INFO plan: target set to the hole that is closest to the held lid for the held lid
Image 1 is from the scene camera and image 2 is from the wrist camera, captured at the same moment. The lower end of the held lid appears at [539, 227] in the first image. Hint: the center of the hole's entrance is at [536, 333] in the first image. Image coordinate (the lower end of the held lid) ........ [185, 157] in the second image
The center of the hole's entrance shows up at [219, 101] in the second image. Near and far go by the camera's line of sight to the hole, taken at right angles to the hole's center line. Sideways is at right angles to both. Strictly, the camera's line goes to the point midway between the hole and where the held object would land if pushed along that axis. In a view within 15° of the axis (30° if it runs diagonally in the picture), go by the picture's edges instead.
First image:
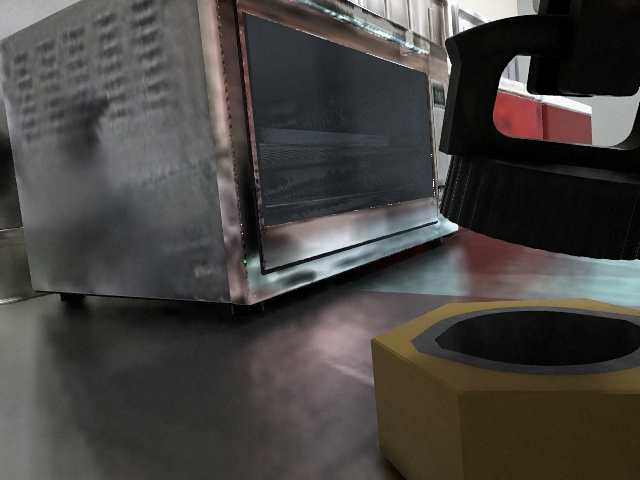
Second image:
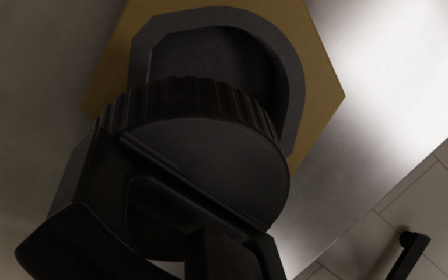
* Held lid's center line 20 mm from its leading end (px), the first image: [553, 170]
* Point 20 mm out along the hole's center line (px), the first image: [534, 283]
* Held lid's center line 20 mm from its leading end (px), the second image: [187, 196]
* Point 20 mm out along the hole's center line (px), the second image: [224, 113]
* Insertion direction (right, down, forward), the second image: [-0.13, -0.36, 0.92]
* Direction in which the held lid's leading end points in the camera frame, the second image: [-0.13, -0.60, 0.79]
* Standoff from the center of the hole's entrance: 43.7 mm
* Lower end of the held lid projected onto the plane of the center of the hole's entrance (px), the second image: [182, 121]
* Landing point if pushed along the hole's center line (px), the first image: [545, 350]

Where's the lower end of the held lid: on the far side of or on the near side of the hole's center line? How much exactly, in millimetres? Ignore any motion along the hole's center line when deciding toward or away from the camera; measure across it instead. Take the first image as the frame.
Near side, 20.3 mm

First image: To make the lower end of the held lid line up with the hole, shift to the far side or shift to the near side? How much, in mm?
Far side, 20.3 mm

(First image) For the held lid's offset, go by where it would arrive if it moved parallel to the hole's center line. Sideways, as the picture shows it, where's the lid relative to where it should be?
Too far right

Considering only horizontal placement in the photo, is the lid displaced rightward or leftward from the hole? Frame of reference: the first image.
It's displaced rightward.

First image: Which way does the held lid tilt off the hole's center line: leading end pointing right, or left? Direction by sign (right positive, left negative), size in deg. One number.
-15

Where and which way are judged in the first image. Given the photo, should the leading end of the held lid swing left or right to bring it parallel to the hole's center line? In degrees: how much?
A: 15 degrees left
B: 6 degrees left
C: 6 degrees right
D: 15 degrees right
D

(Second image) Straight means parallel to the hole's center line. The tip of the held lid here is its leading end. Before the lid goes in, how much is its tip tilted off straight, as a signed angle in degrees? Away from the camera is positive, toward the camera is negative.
-15°

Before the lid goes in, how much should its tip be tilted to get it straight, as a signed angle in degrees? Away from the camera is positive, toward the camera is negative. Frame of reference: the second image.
+15°
